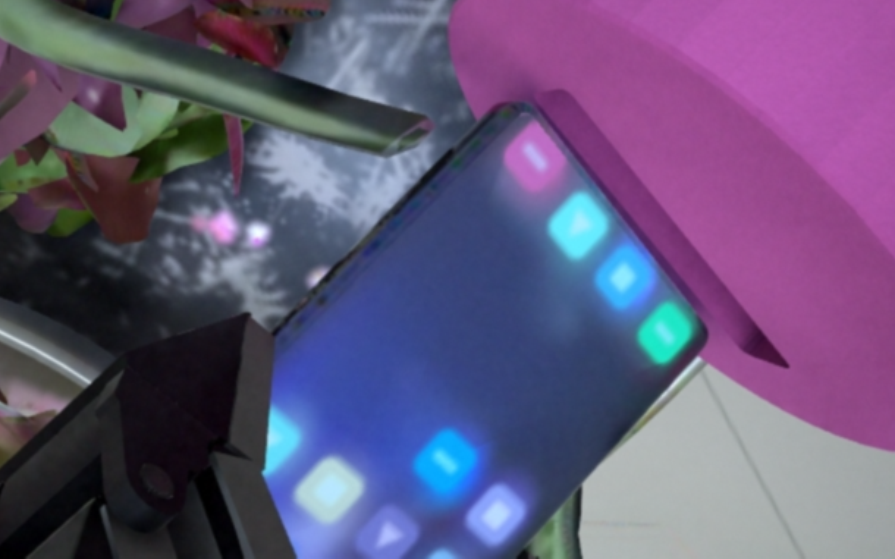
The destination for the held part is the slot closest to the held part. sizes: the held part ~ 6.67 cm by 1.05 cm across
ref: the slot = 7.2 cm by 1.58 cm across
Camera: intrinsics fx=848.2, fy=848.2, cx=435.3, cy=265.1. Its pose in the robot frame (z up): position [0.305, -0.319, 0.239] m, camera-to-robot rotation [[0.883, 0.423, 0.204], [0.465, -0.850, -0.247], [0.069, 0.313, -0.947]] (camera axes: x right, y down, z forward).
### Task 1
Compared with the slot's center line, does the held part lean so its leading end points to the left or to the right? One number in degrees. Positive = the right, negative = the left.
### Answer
-1
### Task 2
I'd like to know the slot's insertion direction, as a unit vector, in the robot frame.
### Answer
[0.35, 0.90, -0.28]
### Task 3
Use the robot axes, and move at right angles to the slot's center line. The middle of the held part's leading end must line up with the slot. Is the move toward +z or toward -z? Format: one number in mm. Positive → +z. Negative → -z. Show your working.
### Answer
Move to the right ≈ 8.6 mm, along [0.89, -0.22, 0.40]
Move further from the camera ≈ -4.8 mm, along [0.29, -0.39, -0.87]
z: 8.6 × 0.4 + -4.8 × -0.87 = 7.6 mm
Answer: 7.6
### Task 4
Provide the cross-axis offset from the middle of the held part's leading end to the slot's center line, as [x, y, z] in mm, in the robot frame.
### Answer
[6.3, -0.1, 7.6]
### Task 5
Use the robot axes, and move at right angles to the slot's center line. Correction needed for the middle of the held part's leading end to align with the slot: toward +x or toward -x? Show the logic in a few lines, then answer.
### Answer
Move to the right ≈ 8.6 mm, along [0.89, -0.22, 0.40]
Move further from the camera ≈ -4.8 mm, along [0.29, -0.39, -0.87]
x: 8.6 × 0.89 + -4.8 × 0.29 = 6.3 mm
Answer: +x
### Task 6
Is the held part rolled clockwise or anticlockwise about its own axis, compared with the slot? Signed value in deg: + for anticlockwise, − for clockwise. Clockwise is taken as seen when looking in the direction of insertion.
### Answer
-5
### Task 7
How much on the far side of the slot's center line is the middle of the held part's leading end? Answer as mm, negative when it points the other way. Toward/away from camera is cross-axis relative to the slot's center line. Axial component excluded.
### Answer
4.8
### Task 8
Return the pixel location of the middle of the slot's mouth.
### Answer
(664, 234)
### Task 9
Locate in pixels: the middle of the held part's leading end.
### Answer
(615, 220)
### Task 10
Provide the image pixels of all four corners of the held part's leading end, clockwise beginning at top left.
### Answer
(505, 95), (530, 95), (716, 334), (685, 322)
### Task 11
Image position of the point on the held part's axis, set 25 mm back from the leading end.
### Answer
(529, 311)
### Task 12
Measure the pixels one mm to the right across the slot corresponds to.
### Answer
5.3
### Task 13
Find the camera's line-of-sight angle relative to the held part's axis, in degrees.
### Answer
72
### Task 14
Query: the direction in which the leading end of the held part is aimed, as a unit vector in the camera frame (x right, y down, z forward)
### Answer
[0.69, -0.71, 0.13]
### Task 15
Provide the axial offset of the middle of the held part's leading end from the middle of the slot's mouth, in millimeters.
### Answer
2.8
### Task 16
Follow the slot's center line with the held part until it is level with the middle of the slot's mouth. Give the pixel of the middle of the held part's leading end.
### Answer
(625, 210)
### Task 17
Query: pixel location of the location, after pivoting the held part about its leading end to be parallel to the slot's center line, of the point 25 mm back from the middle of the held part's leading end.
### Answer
(527, 310)
